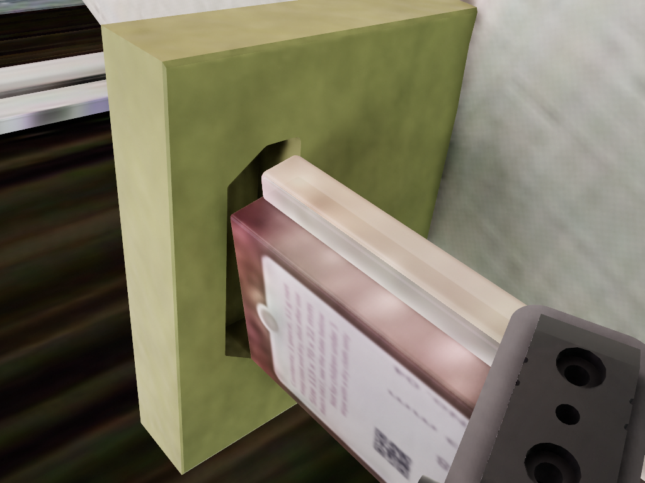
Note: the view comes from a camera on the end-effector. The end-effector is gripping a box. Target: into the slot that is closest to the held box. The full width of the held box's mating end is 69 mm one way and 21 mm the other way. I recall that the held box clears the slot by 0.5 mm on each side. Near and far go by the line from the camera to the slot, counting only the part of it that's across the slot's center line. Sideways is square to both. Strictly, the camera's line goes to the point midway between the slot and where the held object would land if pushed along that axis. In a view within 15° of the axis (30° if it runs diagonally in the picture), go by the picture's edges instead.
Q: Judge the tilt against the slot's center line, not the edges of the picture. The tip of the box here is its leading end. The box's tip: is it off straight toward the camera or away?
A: Toward, by 3°.
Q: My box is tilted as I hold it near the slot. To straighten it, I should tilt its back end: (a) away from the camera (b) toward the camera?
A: b
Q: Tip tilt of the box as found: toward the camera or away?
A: As found, the tip is tilted 3° toward the camera.
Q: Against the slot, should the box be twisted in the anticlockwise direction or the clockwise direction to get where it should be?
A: clockwise
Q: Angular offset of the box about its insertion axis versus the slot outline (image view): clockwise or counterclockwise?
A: counterclockwise
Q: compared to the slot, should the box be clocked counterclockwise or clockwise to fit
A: clockwise
